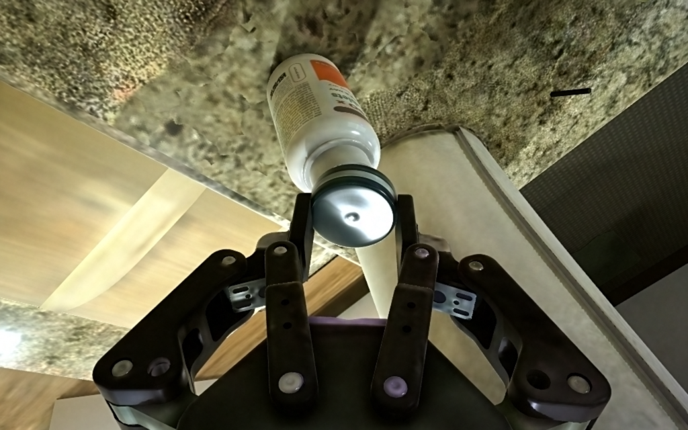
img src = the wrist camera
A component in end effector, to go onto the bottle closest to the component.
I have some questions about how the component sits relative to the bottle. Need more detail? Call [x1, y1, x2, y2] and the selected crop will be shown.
[300, 130, 430, 260]
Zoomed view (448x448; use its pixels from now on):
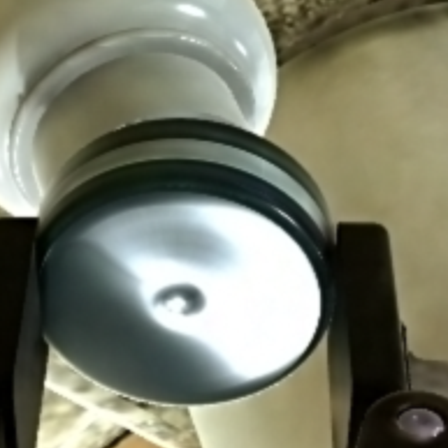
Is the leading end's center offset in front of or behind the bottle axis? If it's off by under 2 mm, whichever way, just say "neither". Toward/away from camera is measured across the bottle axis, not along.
neither
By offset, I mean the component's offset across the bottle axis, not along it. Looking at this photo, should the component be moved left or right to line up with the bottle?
It should be moved left.
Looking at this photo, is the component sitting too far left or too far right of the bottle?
It's sitting too far right.
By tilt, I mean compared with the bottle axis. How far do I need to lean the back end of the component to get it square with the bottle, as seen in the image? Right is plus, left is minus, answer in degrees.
17°
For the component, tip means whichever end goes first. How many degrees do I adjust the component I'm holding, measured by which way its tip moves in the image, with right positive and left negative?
-17°
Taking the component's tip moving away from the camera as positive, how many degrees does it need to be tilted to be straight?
-9°
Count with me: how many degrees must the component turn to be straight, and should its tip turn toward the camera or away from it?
9 degrees, toward the camera.
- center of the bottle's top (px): [161, 202]
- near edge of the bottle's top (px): [127, 122]
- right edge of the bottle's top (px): [265, 157]
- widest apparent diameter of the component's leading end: 296 px
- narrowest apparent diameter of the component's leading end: 230 px
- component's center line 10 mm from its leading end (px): [180, 286]
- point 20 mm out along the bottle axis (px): [202, 297]
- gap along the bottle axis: 10.1 mm
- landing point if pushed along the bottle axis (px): [164, 192]
